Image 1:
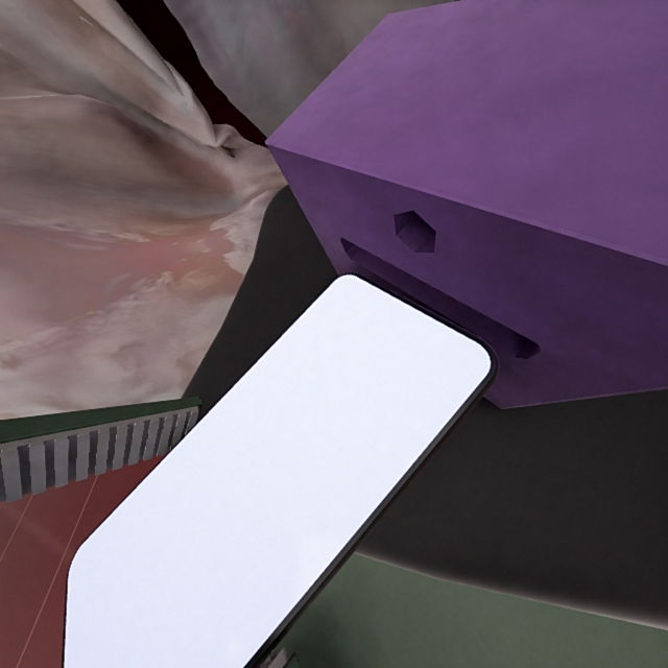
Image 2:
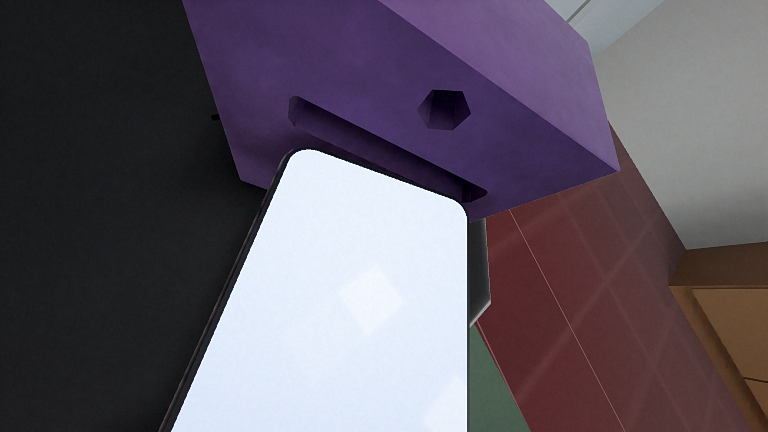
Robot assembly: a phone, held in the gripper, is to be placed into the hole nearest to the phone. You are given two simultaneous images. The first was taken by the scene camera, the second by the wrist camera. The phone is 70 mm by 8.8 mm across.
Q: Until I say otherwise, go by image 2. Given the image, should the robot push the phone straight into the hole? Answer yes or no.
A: No. Tilt the phone's rear end 2° left and 2° farther from the camera, pivoting on its leading end. Roll it 5° clockwise, as seen from its rear end. Move the phone 2.2 mm right and 6.9 mm closer to the camera. Then push it straight in.
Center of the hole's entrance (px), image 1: (415, 288)
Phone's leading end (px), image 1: (411, 304)
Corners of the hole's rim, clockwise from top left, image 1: (338, 235), (546, 348), (522, 362), (347, 257)
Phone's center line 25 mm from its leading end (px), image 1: (367, 352)
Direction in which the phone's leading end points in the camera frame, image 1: [0.68, -0.73, 0.08]
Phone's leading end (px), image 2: (387, 176)
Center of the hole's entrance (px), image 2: (397, 160)
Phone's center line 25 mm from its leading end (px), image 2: (375, 238)
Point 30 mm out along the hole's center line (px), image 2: (379, 241)
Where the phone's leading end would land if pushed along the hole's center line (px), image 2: (388, 170)
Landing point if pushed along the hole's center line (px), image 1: (415, 298)
